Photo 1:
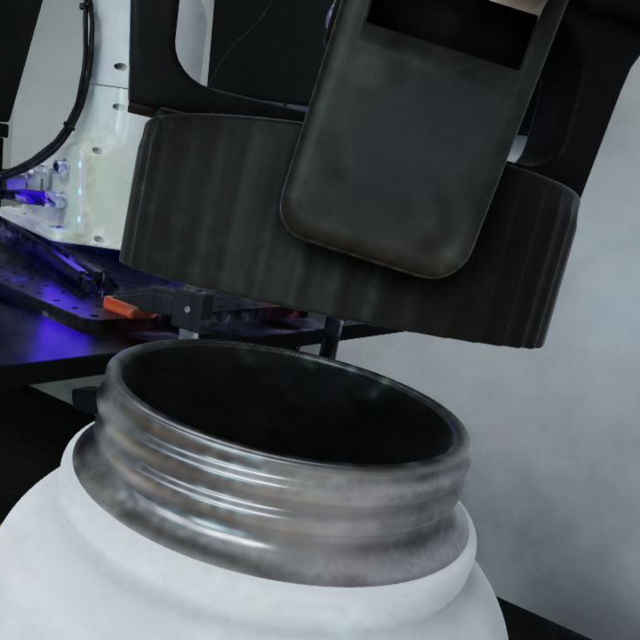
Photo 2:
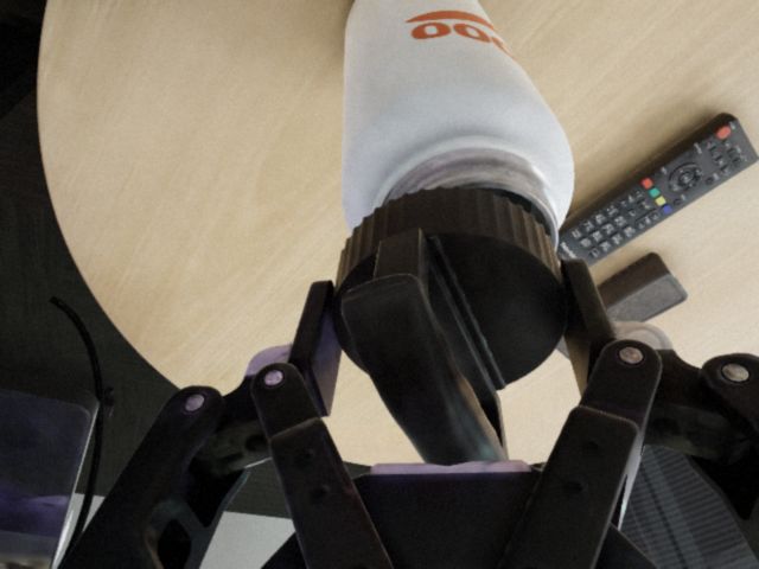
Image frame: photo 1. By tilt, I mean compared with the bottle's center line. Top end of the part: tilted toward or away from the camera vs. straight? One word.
away
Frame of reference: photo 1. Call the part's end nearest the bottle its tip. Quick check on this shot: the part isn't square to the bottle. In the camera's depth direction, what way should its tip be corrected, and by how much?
Away from the camera, 6°
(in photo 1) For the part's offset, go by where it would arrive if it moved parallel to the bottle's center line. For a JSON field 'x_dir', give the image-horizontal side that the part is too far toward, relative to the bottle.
right
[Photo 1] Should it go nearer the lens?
Yes
